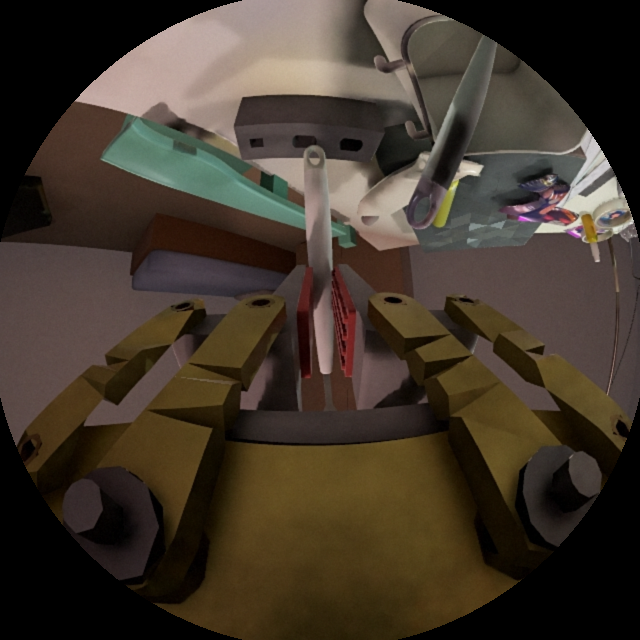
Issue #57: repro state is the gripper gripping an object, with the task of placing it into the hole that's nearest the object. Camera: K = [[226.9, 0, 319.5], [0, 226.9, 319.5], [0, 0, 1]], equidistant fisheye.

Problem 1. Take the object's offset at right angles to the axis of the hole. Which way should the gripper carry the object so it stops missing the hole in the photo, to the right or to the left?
It should carry it to the left.
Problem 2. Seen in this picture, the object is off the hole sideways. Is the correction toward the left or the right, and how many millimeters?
Toward the left, 6.1 mm
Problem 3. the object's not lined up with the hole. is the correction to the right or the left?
to the left
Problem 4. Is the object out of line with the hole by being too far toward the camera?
Yes
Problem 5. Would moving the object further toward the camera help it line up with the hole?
No
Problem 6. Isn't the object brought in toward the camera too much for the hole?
Yes
